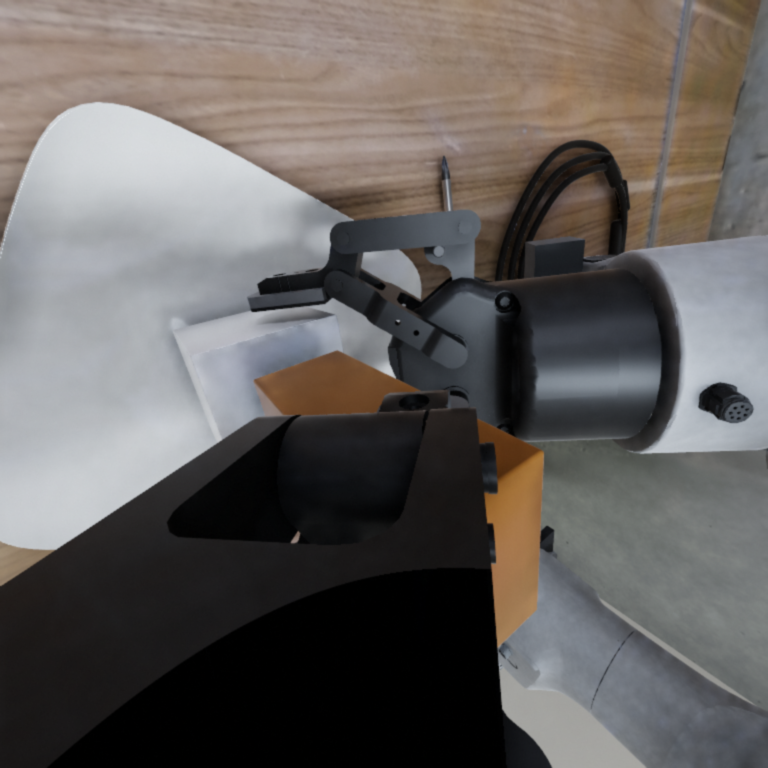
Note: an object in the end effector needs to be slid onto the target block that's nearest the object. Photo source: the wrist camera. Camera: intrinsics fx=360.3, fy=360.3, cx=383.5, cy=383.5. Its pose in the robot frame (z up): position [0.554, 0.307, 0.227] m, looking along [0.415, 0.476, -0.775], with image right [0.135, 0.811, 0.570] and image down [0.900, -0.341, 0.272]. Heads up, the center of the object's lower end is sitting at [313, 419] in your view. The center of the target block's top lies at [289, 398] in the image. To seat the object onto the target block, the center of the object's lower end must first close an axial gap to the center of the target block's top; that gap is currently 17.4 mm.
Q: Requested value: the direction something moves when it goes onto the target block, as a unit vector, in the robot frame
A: [0.00, 0.00, -1.00]

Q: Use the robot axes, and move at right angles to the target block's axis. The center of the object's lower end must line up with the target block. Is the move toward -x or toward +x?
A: -x

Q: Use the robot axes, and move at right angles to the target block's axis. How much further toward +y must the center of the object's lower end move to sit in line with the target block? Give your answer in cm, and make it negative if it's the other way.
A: -0.30

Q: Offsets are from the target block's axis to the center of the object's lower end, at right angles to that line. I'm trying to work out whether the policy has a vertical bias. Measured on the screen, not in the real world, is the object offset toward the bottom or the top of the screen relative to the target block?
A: Bottom

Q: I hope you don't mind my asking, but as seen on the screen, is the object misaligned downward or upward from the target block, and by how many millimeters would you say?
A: Downward, 5.1 mm

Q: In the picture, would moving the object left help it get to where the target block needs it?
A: Yes

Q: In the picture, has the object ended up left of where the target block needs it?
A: No

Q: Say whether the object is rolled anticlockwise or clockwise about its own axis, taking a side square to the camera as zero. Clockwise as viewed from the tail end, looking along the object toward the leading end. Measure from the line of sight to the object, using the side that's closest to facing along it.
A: clockwise

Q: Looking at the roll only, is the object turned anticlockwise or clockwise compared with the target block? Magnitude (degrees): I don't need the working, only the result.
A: anticlockwise, 1°

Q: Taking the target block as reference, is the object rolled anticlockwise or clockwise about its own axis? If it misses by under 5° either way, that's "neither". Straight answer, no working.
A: neither

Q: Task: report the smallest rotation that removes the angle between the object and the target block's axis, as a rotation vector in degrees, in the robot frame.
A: [-2, 0, 0]

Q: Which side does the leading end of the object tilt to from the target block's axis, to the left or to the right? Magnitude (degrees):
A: right, 2°

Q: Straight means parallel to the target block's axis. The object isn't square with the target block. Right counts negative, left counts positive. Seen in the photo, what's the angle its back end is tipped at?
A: 2°

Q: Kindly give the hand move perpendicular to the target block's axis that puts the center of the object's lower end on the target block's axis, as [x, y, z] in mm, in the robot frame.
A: [-5.6, -3.0, 0.0]

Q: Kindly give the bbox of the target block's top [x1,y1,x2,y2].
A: [189, 313, 359, 486]

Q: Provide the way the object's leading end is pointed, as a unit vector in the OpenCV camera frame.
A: [-0.54, -0.29, 0.79]

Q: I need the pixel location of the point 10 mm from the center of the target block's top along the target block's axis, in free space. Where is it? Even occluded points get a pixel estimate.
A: [297, 405]

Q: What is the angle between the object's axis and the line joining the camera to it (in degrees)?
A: 32°

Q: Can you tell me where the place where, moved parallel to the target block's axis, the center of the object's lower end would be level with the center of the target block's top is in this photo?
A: [297, 406]

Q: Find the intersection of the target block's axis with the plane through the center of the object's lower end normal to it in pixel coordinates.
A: [303, 411]
